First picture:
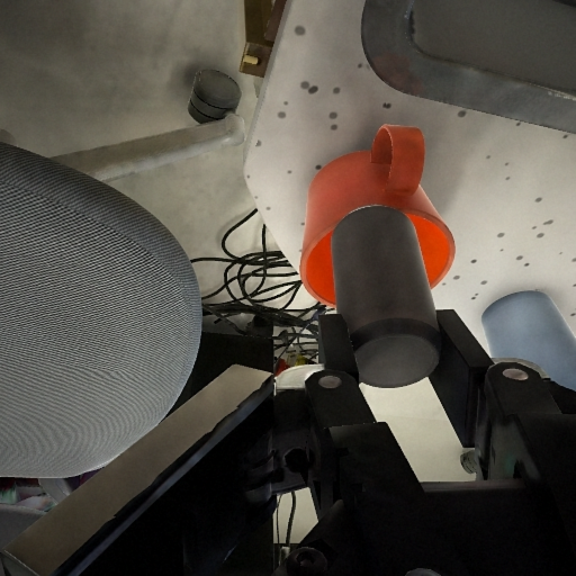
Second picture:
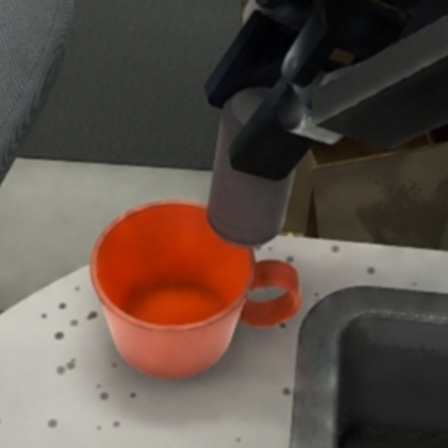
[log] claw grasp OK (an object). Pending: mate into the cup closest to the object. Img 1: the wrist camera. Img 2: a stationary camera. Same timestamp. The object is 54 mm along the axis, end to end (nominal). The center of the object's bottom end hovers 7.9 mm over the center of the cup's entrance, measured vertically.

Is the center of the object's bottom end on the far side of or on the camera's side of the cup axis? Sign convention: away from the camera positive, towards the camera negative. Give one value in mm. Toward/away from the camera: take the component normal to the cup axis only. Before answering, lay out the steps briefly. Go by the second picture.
The second picture: leading end at [243, 224], cup at [173, 261]
The first picture: leading end at [371, 232], cup at [377, 266]
Let g be the gap along the axis, d the offset away from the second picture's camera, and s the offset to the right in the second picture
s ≈ 24.3 mm
In the second picture it looks 13.0 mm out along the axis: 0.61 g + 0.79 d - 0.04 s = 13.0
In the first picture it looks -11.1 mm out along the axis: 0.77 g - 0.29 d - 0.57 s = -11.1
Solving: g = 7.9 mm, d = 11.6 mm
Final answer: 11.6
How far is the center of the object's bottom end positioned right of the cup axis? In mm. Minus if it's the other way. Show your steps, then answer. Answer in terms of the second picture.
Leading end at [243, 224], cup at [173, 261]
Gap along the axis ≈ 7.9 mm
Pushed straight in, it lands at [242, 238]
Its miss has a component of 68.0 px right
Scale that way ≈ 2.8 px/mm
Offset = 68.0 / 2.8 = 24.3 mm
Final answer: 24.3
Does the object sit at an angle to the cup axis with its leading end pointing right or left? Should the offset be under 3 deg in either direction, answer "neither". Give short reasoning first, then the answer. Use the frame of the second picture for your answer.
Leading end at [243, 224]
20 mm back along its center line: [251, 183]
If it were straight, that would be at [246, 186]
The difference has a component of 4.9 px right
At about 2.89 px/mm, that's 4.9 / 2.89 = 1.7 mm
Its back end leans asin(1.7 / 20) = 5° that way, so its leading end points left
Final answer: Left
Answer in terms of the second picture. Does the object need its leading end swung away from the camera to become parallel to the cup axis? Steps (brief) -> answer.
If it were straight, the object would be seen about 40° from end-on
It's seen about 45° from end-on
Its back end leans 45 - 40 = 5° away from the camera, so its leading end points towards the camera
Final answer: Yes
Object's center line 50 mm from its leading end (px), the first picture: [391, 351]
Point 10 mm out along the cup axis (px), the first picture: [382, 286]
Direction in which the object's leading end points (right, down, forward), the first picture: [-0.01, -0.71, 0.71]
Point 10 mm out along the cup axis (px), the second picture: [173, 243]
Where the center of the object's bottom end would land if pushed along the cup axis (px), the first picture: [368, 216]
